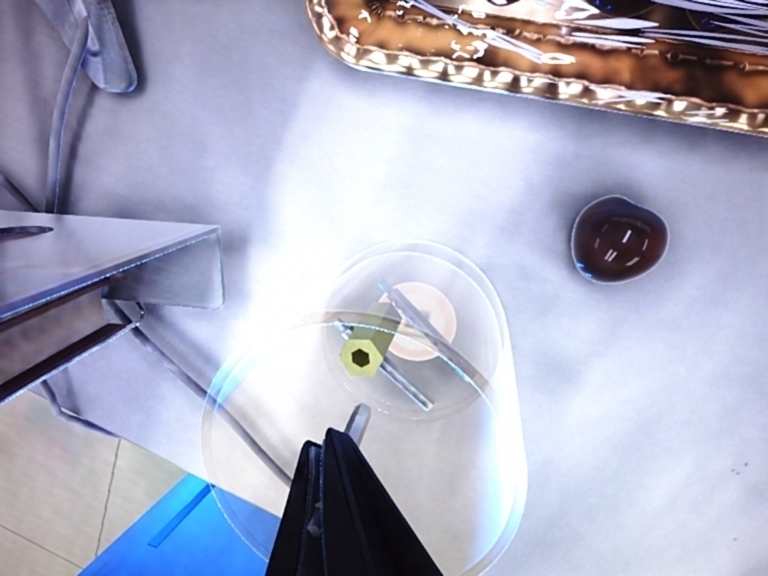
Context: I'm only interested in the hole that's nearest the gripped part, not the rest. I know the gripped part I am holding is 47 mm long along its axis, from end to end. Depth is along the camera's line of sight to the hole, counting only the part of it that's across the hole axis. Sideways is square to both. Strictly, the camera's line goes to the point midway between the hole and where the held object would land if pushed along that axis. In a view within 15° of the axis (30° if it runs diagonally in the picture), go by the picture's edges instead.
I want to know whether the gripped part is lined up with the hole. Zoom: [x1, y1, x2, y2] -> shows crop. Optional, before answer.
[290, 300, 440, 450]
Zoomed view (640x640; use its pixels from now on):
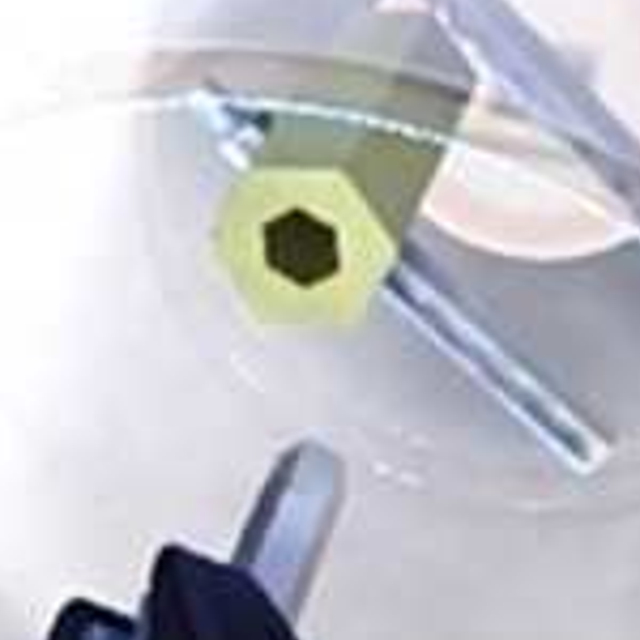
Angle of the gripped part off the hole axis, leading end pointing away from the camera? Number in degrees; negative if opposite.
-1
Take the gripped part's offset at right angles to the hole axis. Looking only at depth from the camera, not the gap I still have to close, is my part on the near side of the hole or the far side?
It's on the far side.
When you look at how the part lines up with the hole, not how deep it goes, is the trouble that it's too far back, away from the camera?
Yes
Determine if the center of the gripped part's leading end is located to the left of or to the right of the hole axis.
Right
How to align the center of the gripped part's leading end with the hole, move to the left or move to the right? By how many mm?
Left, 8.1 mm
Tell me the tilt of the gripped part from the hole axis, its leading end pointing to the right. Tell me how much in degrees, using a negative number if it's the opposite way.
-1
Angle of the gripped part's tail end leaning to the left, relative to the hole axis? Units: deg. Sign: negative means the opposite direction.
-1
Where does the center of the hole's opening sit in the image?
(301, 248)
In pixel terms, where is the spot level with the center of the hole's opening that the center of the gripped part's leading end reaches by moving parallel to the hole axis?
(346, 396)
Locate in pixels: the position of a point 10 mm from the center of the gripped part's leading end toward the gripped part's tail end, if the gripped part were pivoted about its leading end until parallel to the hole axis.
(276, 551)
